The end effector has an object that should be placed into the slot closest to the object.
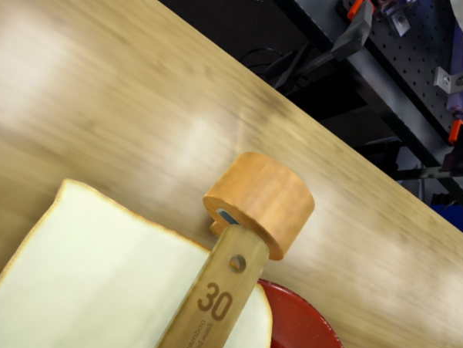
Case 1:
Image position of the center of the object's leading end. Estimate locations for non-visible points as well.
x=252, y=232
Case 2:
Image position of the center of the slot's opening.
x=240, y=229
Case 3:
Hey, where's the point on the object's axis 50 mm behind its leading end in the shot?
x=191, y=337
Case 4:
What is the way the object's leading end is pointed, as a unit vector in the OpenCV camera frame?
[0.50, -0.72, 0.48]
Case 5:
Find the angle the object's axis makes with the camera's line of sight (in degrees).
71 degrees
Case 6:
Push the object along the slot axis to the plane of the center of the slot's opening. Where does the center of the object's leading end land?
x=255, y=228
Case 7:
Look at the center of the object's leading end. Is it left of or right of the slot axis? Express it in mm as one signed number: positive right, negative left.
+5.6
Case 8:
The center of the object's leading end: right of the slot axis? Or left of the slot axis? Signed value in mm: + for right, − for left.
+5.6
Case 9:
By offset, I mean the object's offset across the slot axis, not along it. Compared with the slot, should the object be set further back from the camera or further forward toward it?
Further back
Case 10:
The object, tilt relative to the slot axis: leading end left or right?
left
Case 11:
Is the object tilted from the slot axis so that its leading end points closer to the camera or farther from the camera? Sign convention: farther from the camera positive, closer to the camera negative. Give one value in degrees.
+4
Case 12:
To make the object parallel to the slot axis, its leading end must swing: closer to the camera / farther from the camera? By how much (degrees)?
closer, 4 degrees
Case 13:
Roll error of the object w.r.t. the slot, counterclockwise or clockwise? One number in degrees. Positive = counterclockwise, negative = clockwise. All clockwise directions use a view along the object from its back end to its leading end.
+4
